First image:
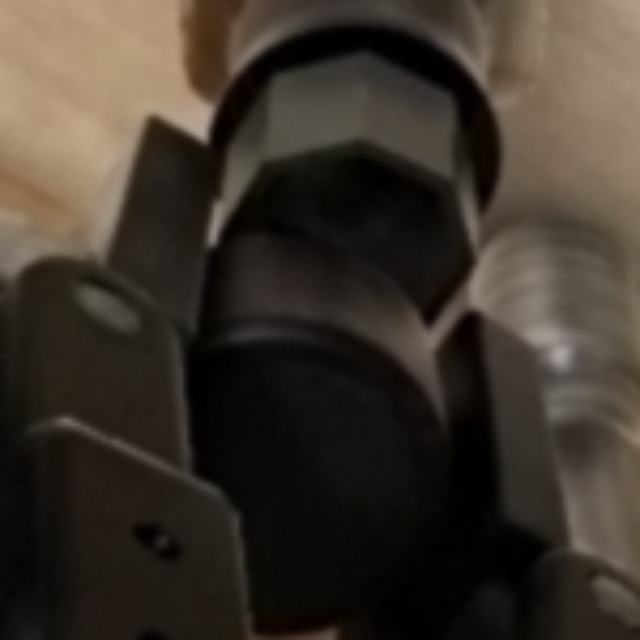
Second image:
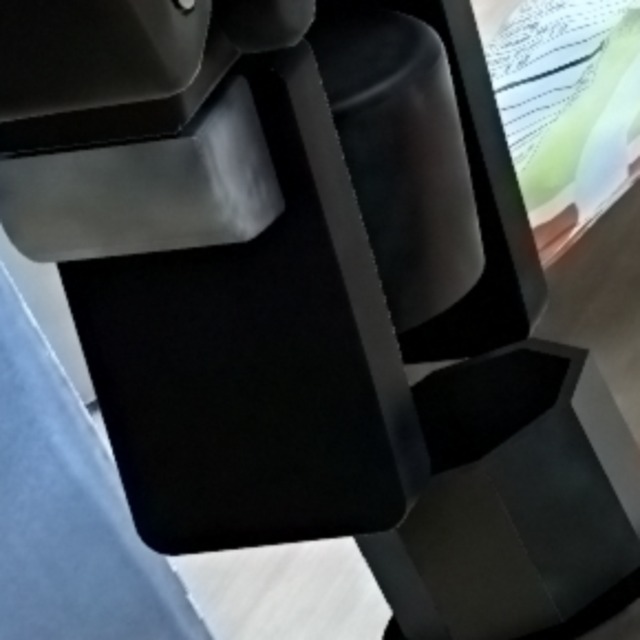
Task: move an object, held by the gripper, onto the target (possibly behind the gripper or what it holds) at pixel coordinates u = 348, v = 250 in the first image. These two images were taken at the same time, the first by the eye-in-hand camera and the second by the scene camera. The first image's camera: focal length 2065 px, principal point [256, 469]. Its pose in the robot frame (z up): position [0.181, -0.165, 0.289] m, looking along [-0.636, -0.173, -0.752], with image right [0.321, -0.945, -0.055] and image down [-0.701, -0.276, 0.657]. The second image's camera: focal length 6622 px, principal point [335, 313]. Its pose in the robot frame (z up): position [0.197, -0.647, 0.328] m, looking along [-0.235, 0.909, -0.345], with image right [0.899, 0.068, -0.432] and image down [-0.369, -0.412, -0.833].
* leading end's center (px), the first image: [274, 385]
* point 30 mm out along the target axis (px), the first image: [340, 484]
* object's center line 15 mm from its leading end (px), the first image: [272, 470]
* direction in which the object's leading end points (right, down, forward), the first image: [0.01, -0.47, 0.88]
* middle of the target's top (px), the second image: [457, 417]
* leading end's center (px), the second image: [311, 295]
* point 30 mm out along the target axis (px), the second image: [284, 80]
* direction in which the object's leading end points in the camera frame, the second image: [0.21, 0.91, 0.36]
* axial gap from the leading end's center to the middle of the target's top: 12.2 mm
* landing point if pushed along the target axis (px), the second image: [380, 428]
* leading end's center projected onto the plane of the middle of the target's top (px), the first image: [280, 297]
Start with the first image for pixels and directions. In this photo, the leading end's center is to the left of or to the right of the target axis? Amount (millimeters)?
left, 5.6 mm
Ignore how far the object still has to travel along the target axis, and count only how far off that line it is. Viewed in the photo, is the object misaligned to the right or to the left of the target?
Left
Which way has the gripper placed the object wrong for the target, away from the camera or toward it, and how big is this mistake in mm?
Away from the camera, 5.3 mm.
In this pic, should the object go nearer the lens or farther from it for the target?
Nearer
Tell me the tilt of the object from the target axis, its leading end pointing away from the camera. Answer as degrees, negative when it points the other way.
13.3
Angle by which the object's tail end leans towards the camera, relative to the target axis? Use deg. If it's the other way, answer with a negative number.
13.3
